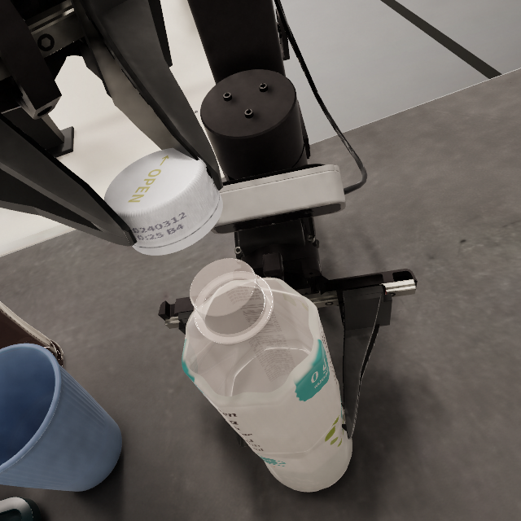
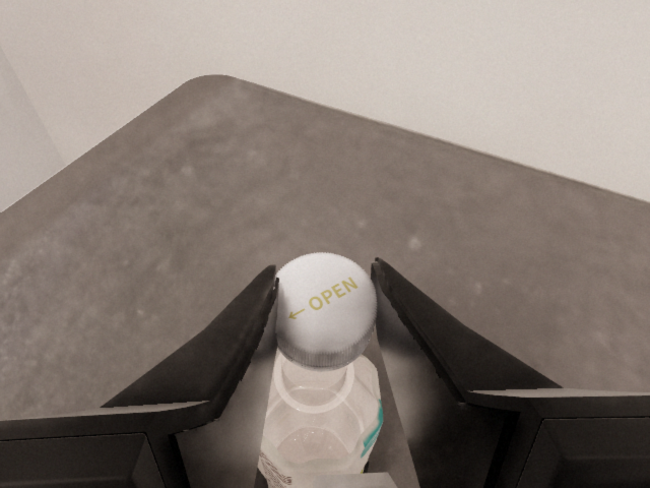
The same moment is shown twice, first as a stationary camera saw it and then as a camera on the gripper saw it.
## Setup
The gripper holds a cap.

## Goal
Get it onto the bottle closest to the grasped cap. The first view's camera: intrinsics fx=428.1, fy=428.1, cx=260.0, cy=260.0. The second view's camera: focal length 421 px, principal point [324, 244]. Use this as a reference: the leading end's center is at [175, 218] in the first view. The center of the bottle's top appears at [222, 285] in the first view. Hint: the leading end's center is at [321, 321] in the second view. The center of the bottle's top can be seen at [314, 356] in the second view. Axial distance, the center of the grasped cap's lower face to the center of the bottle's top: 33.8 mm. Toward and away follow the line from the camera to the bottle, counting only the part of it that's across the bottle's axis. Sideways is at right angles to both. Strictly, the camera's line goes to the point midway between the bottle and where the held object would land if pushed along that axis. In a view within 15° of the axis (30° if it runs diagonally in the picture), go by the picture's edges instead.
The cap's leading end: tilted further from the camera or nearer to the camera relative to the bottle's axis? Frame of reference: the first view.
Nearer
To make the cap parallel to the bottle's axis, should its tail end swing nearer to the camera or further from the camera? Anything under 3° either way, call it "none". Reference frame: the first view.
Nearer
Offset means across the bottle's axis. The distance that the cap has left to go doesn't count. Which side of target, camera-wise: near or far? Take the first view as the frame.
Far.
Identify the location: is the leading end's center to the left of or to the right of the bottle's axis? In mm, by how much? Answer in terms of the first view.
Left, 2.9 mm
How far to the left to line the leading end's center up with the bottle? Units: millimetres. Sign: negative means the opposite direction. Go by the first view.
-2.9
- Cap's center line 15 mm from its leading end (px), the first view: [152, 178]
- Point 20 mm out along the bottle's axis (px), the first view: [203, 250]
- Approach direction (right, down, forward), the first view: [0.22, 0.60, 0.77]
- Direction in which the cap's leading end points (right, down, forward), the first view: [0.28, 0.66, 0.69]
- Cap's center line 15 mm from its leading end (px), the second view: [321, 298]
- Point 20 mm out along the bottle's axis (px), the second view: [315, 330]
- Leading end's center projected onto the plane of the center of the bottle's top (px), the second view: [319, 367]
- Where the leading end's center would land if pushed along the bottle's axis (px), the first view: [211, 282]
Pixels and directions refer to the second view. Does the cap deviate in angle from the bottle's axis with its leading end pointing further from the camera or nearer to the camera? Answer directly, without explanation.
Further
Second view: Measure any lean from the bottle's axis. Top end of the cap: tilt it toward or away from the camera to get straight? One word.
away
